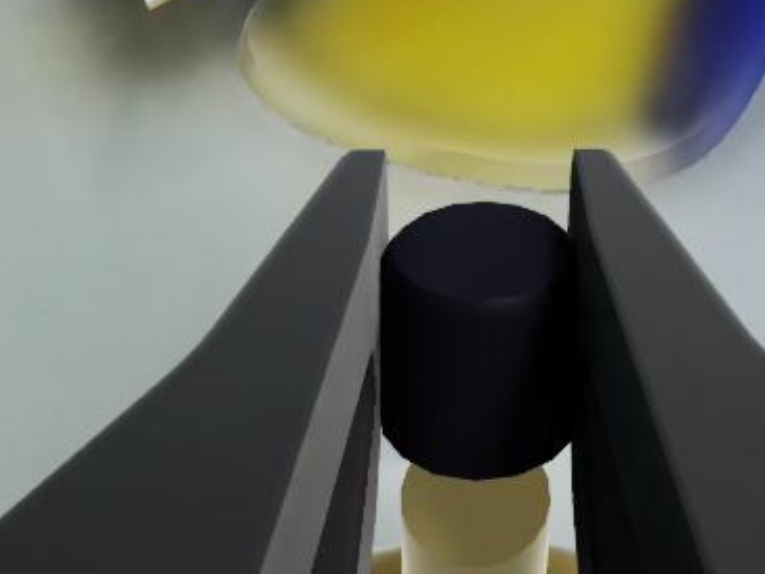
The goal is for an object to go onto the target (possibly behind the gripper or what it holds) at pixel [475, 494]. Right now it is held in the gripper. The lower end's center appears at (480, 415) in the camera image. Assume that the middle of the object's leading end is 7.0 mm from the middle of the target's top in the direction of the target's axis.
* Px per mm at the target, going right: 13.1
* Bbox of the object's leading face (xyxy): [379, 353, 581, 487]
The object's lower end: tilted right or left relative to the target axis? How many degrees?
0°
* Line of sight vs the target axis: 34°
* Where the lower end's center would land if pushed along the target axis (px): (478, 474)
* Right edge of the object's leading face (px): (580, 415)
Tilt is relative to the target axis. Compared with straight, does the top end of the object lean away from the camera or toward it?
away
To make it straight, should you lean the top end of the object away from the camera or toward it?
toward
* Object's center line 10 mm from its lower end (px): (482, 296)
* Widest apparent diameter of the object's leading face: 202 px
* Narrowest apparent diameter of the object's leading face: 132 px
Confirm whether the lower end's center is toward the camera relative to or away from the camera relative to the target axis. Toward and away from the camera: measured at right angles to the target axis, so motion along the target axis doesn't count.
Away
